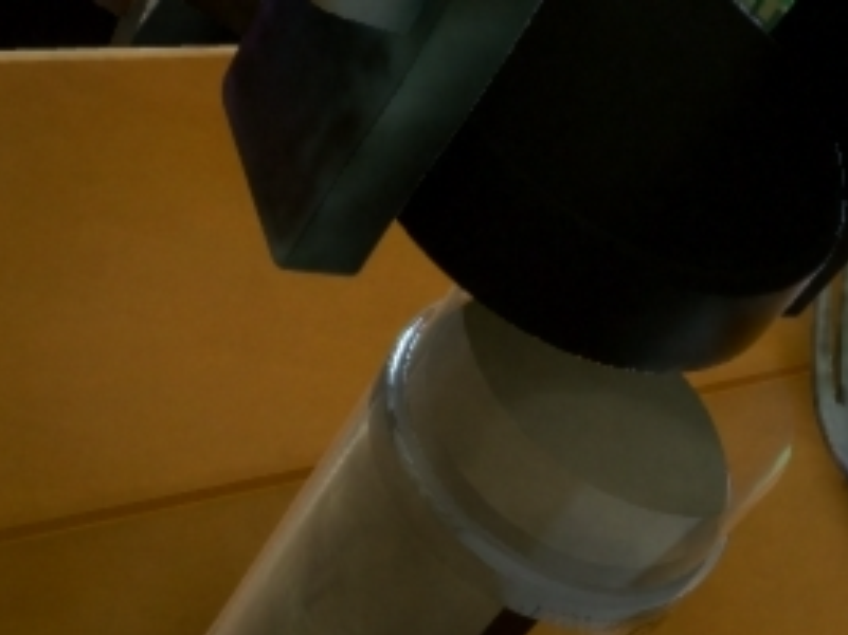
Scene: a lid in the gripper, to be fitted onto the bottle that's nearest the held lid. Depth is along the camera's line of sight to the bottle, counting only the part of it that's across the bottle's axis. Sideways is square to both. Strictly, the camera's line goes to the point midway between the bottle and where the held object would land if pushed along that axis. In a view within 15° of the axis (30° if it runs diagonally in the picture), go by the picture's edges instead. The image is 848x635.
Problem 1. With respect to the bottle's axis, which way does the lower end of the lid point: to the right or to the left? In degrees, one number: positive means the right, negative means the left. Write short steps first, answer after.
Lower end at (577, 176)
10 mm back along its center line: (629, 103)
If it were straight, that would be at (628, 102)
The difference has a component of 1.0 px to the right
At about 11.49 px/mm, that's 1.0 / 11.49 = 0.1 mm
Its upper end leans asin(0.1 / 10) = 1° that way, so its lower end points to the left
Final answer: -1

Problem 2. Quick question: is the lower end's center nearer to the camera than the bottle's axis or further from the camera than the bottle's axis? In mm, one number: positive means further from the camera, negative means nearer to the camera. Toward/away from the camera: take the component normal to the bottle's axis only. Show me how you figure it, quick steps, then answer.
Lower end at (577, 176), bottle at (583, 424)
Gap along the axis ≈ 32.0 mm
Pushed straight on, it lands at (436, 380)
Its miss has a component of 52.2 px nearer to the camera
Scale that way ≈ 6.38 px/mm
Offset = 52.2 / 6.38 = 8.2 mm
Final answer: -8.2

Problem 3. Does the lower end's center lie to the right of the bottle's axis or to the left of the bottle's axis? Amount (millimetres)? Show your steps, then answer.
Lower end at (577, 176), bottle at (583, 424)
Gap along the axis ≈ 32.0 mm
Pushed straight on, it lands at (436, 380)
Its miss has a component of 143.4 px to the left
Scale that way ≈ 9.49 px/mm
Offset = 143.4 / 9.49 = 15.1 mm
Final answer: 15.1 mm left
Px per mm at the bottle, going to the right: 9.2
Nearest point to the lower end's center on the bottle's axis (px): (734, 236)
